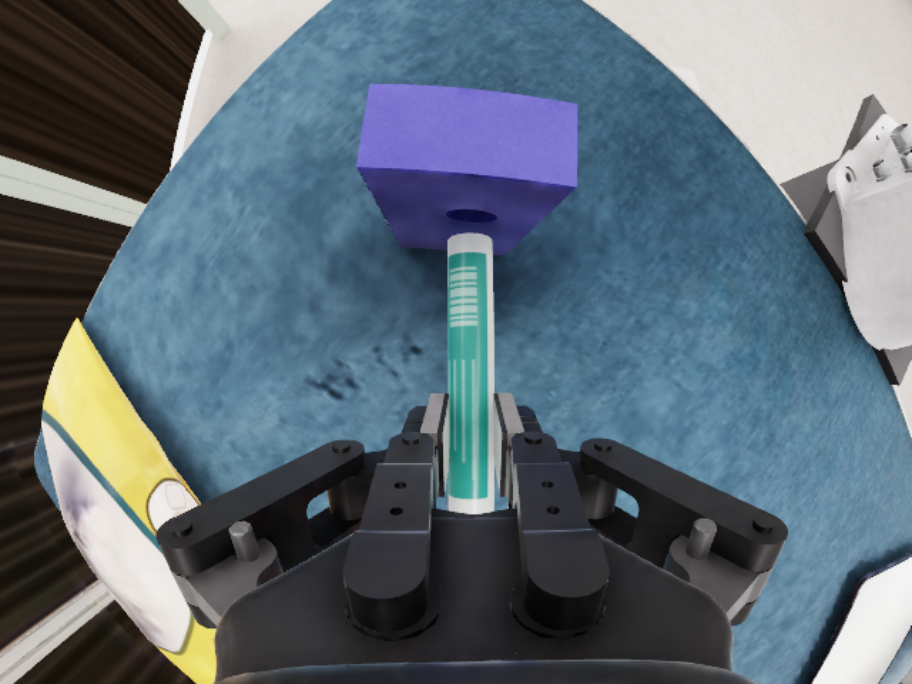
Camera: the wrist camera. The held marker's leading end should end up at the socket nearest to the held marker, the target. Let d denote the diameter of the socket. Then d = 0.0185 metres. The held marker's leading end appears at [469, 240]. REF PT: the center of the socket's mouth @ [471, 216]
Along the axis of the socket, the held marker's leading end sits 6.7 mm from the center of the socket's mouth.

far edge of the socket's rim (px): [470, 222]
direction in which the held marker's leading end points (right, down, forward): [0.00, -1.00, 0.10]
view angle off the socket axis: 76 deg
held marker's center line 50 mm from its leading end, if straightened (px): [459, 370]
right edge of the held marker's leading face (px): [492, 240]

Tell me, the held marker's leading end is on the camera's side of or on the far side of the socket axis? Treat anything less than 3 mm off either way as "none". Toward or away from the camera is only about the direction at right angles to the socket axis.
far side

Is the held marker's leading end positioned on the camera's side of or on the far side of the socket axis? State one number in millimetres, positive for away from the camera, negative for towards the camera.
12
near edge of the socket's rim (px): [471, 209]
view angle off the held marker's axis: 71 deg
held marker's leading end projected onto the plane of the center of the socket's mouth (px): [471, 223]
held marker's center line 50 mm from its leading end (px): [470, 371]

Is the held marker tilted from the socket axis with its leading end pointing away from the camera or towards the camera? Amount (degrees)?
away, 9 deg
